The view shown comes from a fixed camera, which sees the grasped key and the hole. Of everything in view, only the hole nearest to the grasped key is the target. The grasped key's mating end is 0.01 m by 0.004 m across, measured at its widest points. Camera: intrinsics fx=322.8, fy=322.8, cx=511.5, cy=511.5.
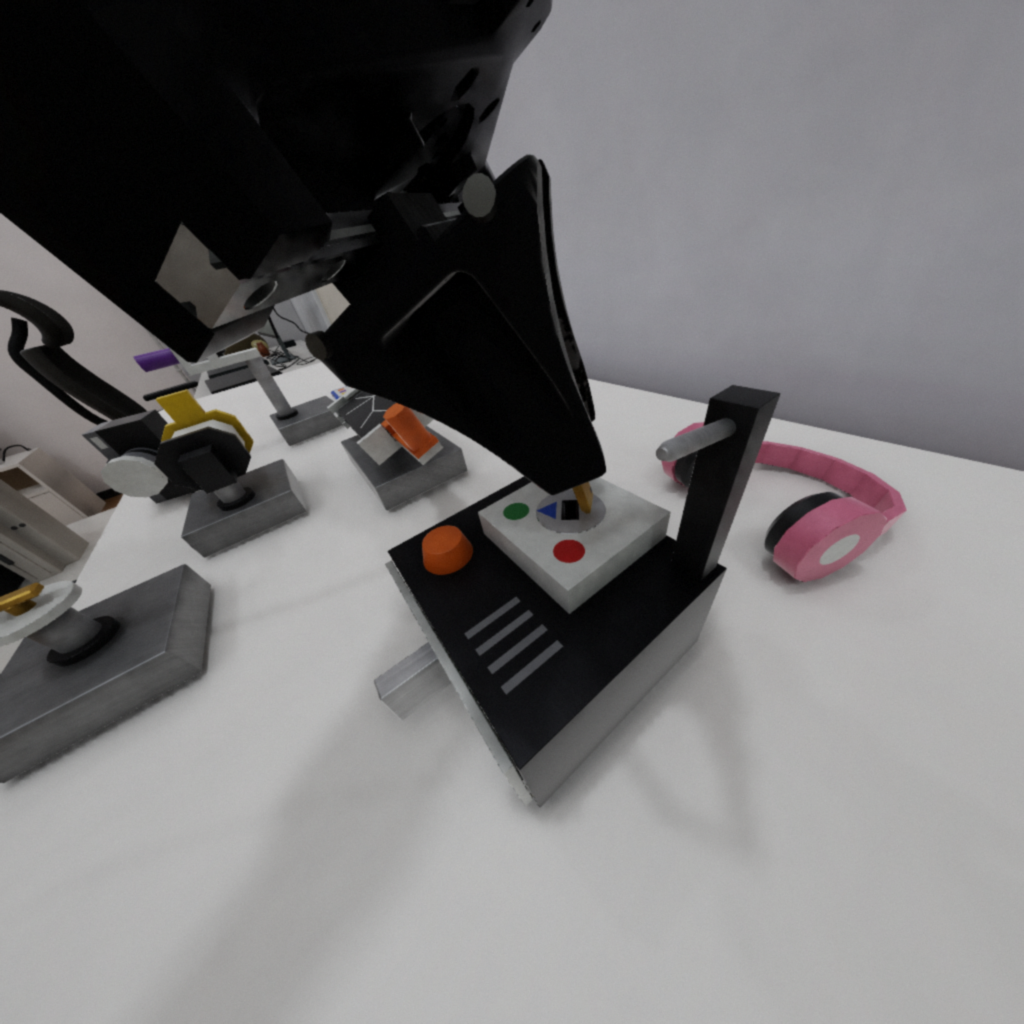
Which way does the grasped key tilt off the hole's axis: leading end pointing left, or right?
right

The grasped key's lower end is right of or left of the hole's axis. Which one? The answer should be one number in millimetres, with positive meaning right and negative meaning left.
8

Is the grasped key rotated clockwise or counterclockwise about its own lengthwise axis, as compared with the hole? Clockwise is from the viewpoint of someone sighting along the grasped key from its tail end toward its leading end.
clockwise

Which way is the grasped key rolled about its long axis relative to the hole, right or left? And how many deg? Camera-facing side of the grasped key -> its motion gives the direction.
left, 9 degrees

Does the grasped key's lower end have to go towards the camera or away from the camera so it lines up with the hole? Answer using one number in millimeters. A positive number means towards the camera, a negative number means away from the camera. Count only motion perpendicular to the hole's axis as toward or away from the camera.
0
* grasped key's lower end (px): (589, 507)
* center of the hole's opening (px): (570, 509)
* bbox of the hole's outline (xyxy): [562, 500, 577, 519]
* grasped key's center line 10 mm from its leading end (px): (582, 489)
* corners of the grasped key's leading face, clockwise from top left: (587, 500), (593, 499), (591, 514), (584, 515)
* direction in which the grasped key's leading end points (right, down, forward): [0.41, 0.71, 0.57]
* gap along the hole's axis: 1 mm
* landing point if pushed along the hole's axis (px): (589, 509)
